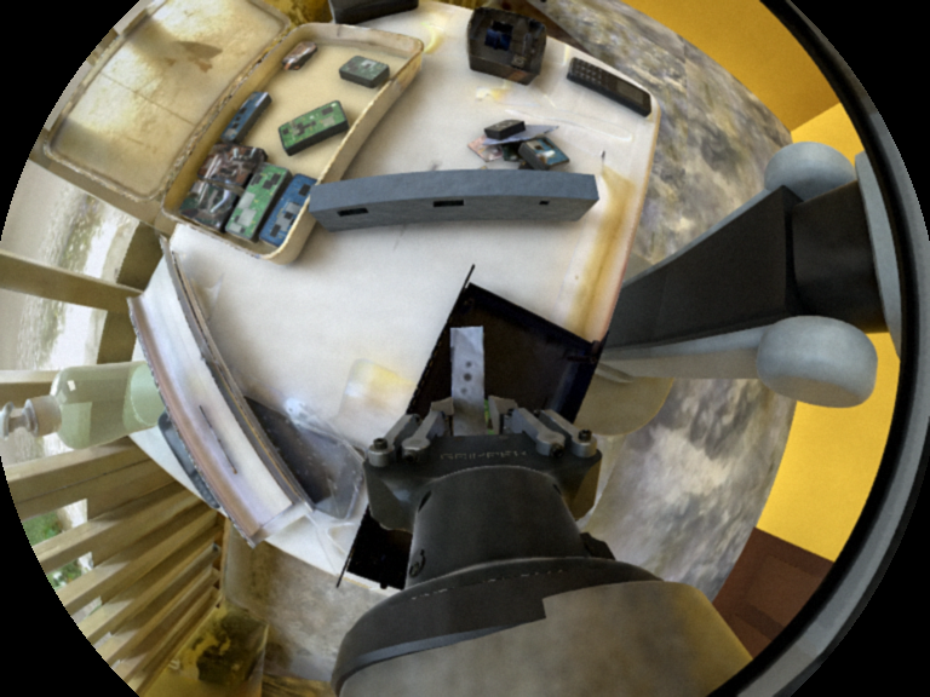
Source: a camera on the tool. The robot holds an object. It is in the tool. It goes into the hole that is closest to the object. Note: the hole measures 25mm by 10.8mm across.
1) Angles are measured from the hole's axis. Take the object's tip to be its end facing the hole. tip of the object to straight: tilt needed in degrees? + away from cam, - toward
-6°
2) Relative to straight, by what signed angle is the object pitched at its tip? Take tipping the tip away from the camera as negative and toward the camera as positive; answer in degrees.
-6°
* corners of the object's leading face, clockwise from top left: (450, 327), (483, 326), (482, 328), (450, 329)
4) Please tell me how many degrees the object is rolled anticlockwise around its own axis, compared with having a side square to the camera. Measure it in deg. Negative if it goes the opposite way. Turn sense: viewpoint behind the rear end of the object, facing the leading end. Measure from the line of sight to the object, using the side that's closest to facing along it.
-3
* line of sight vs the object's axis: 80 deg
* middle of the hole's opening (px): (448, 203)
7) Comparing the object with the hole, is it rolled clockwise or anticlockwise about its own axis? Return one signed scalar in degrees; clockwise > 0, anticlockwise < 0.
0
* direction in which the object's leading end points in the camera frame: [-0.05, -0.99, 0.11]
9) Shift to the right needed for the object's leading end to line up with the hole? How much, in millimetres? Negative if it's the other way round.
-8.5
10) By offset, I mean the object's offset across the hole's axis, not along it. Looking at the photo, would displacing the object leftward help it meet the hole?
Yes
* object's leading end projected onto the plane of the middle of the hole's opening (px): (459, 199)
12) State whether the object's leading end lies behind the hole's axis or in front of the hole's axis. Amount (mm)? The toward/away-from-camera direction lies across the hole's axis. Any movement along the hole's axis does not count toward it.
Unclear from this view: somewhere between 10.0 mm in front and 0.0 mm. I'd look again from closer, or from another side.
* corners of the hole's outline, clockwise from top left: (432, 201), (464, 199), (464, 205), (433, 207)
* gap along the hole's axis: 100.1 mm
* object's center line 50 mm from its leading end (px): (470, 398)
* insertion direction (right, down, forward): [-0.06, -1.00, 0.01]
